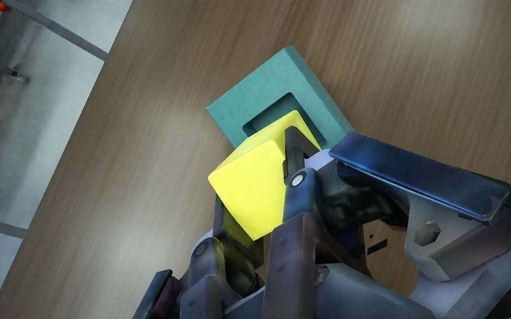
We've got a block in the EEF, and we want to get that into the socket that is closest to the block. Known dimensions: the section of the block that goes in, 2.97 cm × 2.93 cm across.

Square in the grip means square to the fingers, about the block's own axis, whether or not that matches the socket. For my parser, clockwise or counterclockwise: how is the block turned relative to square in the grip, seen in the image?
clockwise
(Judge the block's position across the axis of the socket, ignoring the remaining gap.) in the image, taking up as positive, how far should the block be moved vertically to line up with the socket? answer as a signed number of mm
+5.2 mm
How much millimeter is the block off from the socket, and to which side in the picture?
3.3 mm to the right
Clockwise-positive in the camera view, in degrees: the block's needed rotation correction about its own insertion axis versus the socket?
-5°
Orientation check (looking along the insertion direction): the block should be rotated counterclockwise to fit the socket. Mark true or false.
True
